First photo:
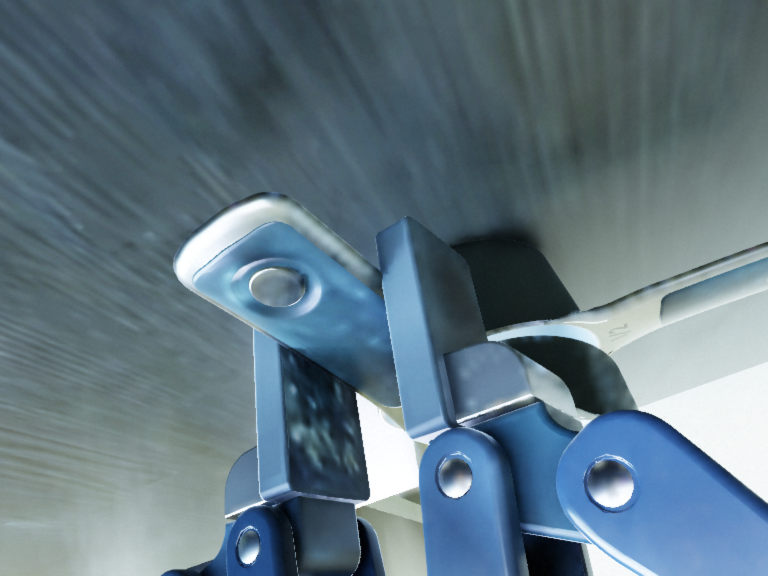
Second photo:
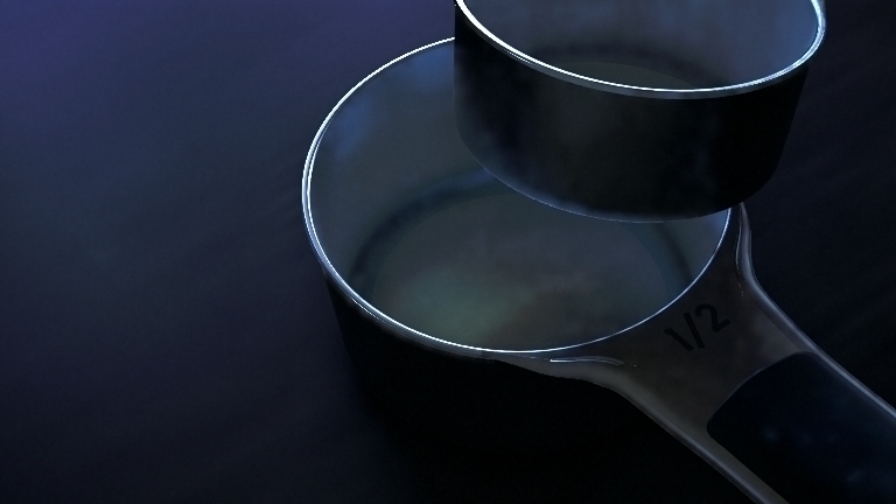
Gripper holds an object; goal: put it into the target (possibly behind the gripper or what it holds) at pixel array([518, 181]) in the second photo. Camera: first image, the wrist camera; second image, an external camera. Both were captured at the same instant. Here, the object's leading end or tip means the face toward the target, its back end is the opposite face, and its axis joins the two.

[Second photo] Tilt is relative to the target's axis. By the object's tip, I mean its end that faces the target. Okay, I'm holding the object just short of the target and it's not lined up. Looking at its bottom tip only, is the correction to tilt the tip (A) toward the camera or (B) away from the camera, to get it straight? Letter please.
B

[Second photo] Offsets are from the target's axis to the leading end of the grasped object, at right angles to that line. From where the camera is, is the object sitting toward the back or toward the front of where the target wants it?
back

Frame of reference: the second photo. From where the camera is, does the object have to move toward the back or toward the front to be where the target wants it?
front

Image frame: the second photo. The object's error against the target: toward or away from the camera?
Away

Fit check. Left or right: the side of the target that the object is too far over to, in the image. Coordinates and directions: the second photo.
Right

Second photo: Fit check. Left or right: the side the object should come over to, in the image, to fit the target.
Left

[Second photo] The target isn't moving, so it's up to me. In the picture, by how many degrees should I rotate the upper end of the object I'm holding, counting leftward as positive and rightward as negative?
6.1°
